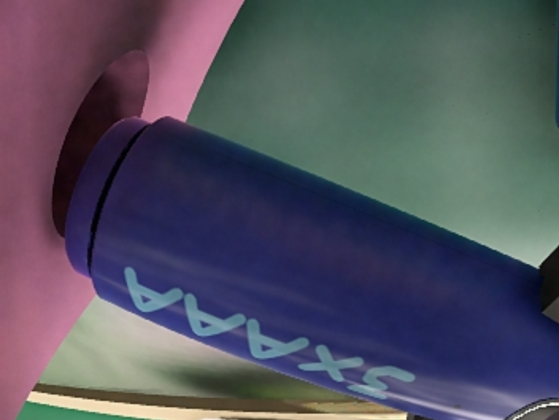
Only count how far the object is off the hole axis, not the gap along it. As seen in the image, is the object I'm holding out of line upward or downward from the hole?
downward
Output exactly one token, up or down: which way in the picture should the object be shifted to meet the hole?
up
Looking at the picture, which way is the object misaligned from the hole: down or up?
Down
